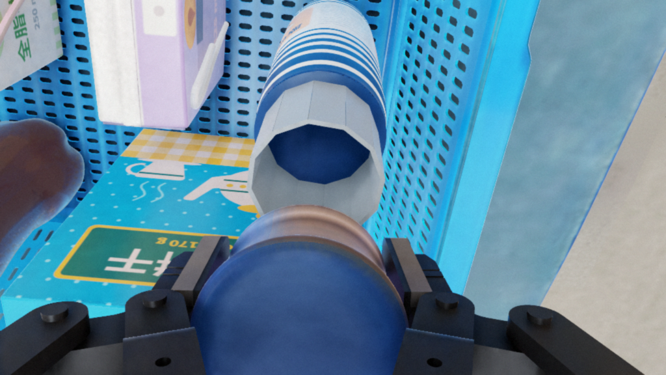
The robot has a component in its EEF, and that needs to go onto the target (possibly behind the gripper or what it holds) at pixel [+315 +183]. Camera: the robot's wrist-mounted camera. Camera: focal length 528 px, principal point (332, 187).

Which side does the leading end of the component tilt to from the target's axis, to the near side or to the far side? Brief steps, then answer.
Leading end at (305, 282)
30 mm back along its center line: (300, 331)
If it were straight, that would be at (298, 361)
The difference has a component of 26.7 px to the near side
At about 3.06 px/mm, that's 26.7 / 3.06 = 8.7 mm
Its tail end leans asin(8.7 / 30) = 17° that way, so its leading end points to the far side
Final answer: far side
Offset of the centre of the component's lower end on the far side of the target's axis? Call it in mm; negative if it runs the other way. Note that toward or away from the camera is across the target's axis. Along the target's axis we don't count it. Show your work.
Leading end at (305, 282), target at (315, 183)
Gap along the axis ≈ 14.7 mm
Pushed straight on, it lands at (308, 252)
Its miss has a component of 68.8 px to the far side
Scale that way ≈ 2.78 px/mm
Offset = 68.8 / 2.78 = 24.7 mm
Final answer: 24.7
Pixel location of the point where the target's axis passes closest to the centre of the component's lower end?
(313, 209)
